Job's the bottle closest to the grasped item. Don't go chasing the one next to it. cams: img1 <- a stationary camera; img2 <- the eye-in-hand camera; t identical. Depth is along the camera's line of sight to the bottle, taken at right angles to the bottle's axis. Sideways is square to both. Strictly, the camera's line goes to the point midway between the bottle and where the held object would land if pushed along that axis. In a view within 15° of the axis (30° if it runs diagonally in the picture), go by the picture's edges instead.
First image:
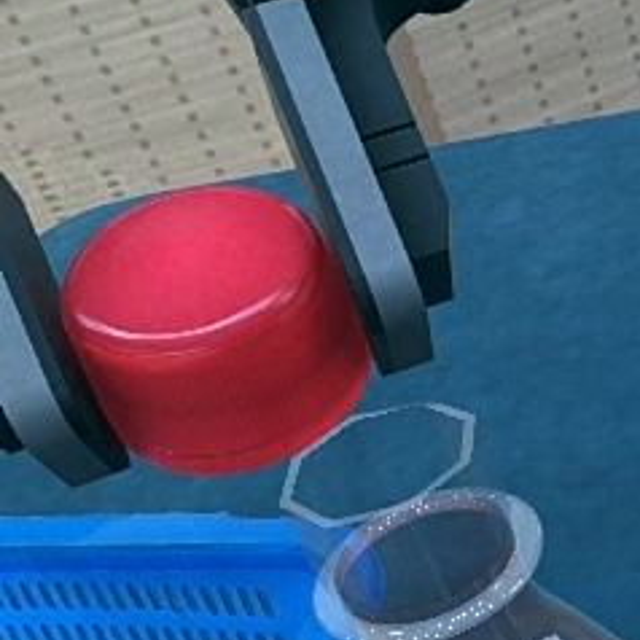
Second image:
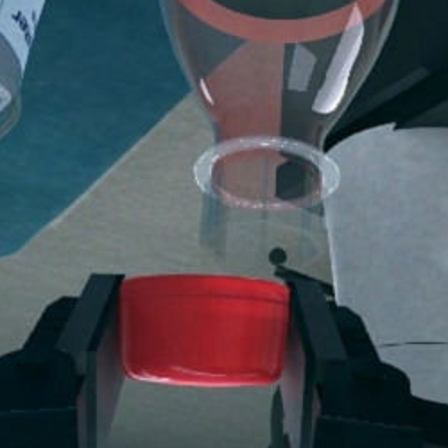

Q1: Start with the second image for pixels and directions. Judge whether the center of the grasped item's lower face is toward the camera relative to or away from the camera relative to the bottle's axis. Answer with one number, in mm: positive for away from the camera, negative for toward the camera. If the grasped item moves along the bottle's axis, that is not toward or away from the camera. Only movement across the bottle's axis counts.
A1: -8.7

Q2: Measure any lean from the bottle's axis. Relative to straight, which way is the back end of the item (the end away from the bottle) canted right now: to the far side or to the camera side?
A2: Far side

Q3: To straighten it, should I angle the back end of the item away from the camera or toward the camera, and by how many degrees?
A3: Toward the camera, 15 degrees

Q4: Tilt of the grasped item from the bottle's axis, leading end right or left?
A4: Left

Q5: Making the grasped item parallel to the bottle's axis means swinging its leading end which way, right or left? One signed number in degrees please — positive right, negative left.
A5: 3

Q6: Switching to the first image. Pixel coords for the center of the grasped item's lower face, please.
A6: (241, 377)

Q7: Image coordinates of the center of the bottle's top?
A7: (379, 459)

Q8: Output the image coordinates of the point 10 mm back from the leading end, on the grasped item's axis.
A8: (211, 314)

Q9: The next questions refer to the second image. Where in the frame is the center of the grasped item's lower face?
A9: (205, 285)

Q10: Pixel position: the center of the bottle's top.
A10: (262, 248)

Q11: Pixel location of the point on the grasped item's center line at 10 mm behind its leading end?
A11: (203, 339)

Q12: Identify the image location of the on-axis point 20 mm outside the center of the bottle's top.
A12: (256, 342)

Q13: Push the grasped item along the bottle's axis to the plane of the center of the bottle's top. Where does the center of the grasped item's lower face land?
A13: (211, 225)

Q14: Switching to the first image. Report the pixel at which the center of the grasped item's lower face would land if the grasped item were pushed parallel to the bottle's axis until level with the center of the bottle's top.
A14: (286, 461)

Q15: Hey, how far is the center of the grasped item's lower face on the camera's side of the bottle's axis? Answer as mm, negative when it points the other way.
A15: -9.1

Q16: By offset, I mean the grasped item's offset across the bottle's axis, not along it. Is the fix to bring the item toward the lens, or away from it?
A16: Toward the lens, 9.1 mm.

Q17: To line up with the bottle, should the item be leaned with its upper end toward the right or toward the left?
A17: Its upper end should be leaned toward the left.

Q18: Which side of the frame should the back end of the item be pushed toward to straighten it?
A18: Left
